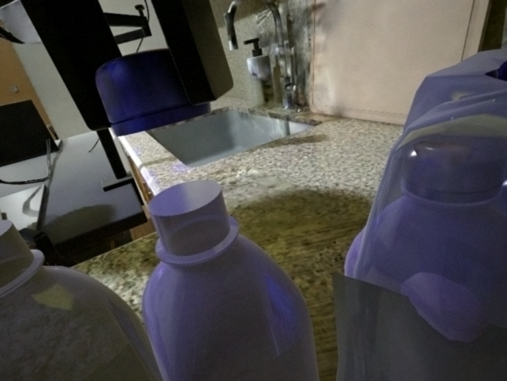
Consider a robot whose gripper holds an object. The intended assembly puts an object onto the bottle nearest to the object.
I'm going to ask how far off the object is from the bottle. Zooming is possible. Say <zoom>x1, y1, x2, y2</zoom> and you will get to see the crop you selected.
<zoom>20, 20, 260, 260</zoom>
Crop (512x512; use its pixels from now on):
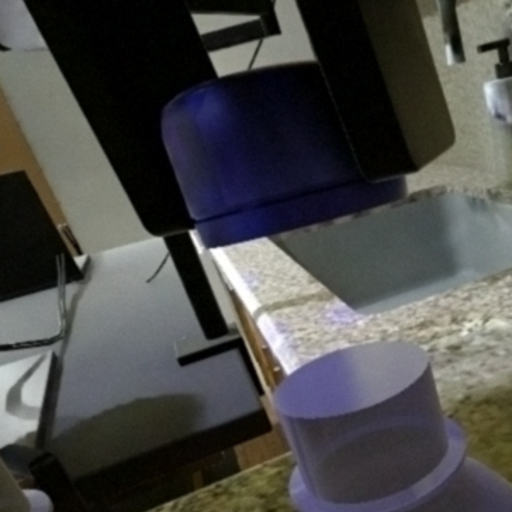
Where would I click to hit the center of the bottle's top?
[351, 374]
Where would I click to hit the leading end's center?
[311, 220]
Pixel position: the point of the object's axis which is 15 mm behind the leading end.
[275, 115]
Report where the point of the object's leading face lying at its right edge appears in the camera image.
[409, 195]
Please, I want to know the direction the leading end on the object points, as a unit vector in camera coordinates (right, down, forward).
[0.23, 0.92, 0.32]
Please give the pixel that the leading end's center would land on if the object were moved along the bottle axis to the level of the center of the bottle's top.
[357, 367]
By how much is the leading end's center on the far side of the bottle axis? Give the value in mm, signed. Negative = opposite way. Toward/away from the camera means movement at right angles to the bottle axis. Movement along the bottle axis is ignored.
2.0
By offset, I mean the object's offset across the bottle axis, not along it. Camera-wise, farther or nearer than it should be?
Farther
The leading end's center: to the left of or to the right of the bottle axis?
right
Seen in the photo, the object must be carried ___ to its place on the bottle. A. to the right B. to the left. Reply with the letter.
B
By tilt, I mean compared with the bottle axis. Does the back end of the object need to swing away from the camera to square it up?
No
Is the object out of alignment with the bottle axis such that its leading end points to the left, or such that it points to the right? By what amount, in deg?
right, 1°
